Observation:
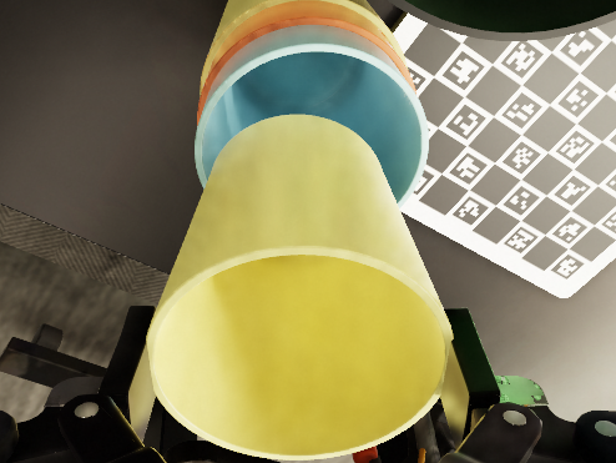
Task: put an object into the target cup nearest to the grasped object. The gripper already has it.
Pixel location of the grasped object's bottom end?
(297, 190)
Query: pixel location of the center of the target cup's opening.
(313, 156)
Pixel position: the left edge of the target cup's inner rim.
(203, 171)
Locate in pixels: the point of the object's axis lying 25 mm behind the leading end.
(298, 235)
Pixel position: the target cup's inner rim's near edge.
(300, 52)
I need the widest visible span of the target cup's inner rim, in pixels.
220
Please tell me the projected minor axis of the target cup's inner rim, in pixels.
189
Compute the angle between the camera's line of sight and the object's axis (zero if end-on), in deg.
34
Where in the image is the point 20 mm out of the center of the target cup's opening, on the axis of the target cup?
(318, 190)
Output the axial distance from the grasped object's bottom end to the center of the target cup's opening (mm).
7
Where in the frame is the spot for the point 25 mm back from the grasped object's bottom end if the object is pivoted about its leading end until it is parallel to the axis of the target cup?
(302, 236)
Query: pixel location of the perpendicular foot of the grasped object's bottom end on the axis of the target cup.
(314, 167)
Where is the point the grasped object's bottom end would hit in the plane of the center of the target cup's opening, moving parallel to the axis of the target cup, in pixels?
(295, 179)
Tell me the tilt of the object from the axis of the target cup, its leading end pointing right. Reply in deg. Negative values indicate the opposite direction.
3
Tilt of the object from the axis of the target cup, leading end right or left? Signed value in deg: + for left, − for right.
-3
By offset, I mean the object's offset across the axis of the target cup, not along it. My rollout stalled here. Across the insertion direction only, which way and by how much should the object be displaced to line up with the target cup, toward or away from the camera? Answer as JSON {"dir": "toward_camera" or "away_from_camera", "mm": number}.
{"dir": "toward_camera", "mm": 8}
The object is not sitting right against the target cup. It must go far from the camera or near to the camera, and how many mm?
Near to the camera, by 8 mm.
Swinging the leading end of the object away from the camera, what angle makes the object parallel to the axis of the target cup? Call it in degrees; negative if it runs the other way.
-1
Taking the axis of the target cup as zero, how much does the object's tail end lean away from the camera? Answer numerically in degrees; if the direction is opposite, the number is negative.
-1
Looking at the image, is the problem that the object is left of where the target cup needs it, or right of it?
It's left of it.
